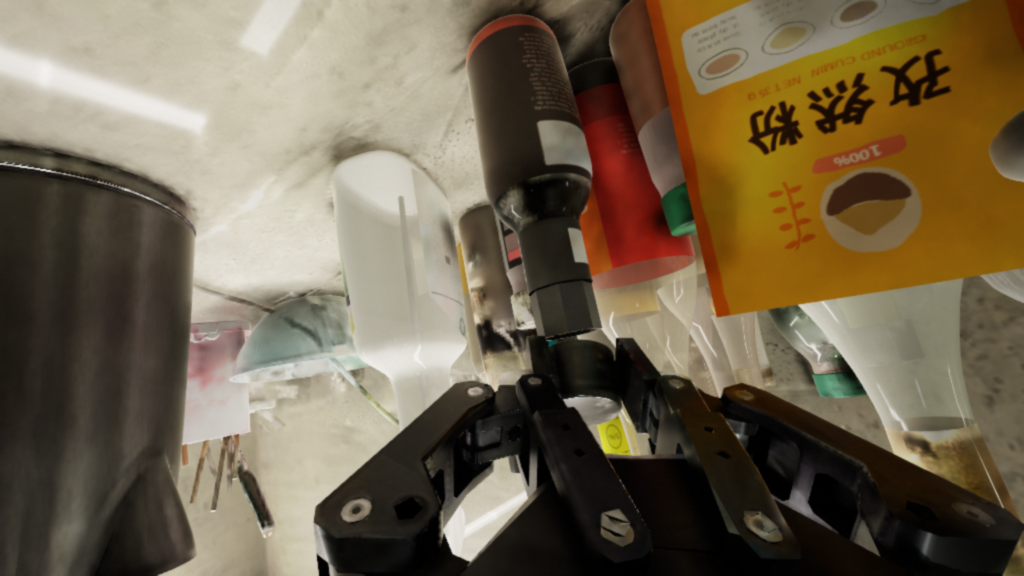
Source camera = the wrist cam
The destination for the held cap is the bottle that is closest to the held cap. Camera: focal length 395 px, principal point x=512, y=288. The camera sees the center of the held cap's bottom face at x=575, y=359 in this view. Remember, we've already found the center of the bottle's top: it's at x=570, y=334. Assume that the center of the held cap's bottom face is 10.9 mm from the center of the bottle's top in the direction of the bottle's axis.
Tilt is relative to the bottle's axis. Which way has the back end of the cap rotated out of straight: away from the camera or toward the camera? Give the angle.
Toward the camera, 28°

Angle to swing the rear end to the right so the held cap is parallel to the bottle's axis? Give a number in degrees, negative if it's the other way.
5

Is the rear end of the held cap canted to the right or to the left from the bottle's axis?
Left

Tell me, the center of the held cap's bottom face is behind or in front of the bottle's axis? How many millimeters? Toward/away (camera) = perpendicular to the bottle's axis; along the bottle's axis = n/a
Hard to tell from this view: somewhere between 13 mm in front and 10 mm behind. A closer look or another angle would help.

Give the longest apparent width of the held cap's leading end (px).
75

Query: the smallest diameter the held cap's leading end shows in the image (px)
37

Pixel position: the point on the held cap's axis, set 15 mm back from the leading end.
x=579, y=391

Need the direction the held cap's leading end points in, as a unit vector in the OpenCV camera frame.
[-0.01, -0.77, 0.64]

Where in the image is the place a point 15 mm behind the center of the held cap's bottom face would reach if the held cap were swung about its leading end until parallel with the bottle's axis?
x=583, y=393

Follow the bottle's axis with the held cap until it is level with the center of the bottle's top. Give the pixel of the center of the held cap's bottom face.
x=570, y=335
